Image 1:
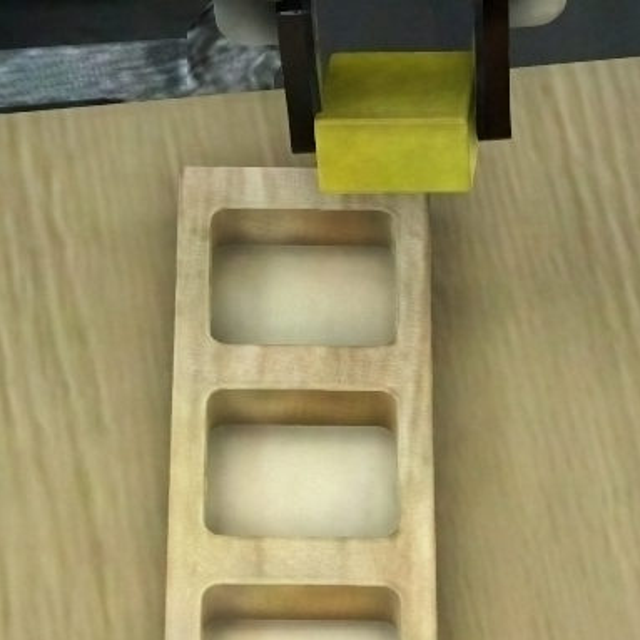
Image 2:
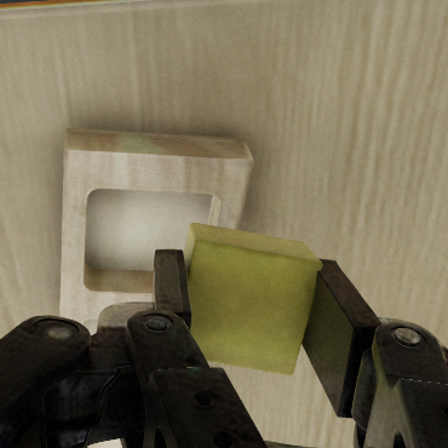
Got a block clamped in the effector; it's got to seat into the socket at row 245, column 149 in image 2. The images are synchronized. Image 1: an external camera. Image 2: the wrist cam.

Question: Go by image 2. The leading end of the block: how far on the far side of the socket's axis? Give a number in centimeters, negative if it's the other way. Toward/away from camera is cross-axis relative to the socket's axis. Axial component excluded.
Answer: -0.18
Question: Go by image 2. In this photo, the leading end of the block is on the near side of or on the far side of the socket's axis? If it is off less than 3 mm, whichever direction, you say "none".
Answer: none
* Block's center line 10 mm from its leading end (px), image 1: (399, 116)
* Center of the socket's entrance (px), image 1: (302, 275)
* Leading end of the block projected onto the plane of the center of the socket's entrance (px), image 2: (218, 226)
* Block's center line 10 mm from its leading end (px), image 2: (241, 299)
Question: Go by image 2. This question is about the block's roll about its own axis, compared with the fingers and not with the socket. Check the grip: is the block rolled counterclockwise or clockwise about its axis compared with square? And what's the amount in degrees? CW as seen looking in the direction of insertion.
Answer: 7 deg clockwise
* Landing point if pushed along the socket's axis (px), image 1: (399, 248)
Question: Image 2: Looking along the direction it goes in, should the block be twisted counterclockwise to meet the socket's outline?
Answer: Yes.
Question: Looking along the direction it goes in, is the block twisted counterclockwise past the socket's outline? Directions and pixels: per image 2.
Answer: No.
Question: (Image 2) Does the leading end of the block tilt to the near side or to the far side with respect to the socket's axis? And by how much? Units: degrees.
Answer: 19 deg to the far side
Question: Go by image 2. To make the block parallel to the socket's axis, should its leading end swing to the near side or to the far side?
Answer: Near side
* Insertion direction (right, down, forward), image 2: [-0.04, -0.54, 0.84]
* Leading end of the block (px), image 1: (402, 158)
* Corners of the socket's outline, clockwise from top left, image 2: (87, 187), (223, 195), (203, 296), (80, 290)
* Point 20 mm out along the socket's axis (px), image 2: (154, 286)
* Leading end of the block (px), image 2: (235, 284)
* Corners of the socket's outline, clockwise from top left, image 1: (211, 206), (397, 209), (397, 346), (205, 343)
